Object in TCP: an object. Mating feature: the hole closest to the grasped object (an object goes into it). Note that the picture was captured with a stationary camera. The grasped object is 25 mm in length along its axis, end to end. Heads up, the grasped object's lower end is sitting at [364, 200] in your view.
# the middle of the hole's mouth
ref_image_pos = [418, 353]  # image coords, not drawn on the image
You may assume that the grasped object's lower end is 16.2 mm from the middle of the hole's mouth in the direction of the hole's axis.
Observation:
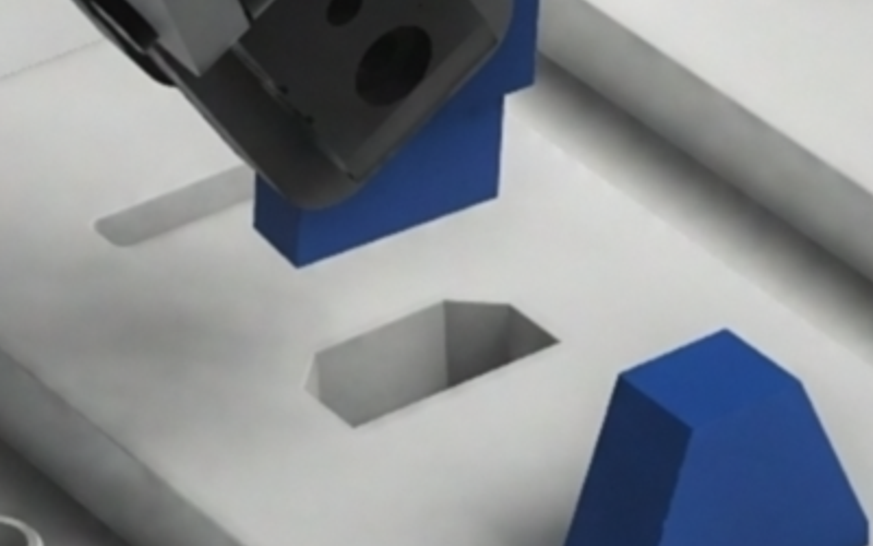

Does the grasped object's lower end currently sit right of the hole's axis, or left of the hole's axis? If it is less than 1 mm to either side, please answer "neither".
left
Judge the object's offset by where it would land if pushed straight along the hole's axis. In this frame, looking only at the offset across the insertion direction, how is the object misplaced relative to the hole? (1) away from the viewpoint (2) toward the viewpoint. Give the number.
2
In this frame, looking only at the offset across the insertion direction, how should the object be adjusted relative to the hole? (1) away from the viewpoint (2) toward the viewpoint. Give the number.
1
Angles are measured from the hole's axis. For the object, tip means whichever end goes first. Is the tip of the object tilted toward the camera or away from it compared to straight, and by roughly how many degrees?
Away from the camera, 4°
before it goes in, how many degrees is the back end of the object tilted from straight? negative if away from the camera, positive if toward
+4°
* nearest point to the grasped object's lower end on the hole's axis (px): [410, 169]
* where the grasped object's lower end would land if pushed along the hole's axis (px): [373, 385]
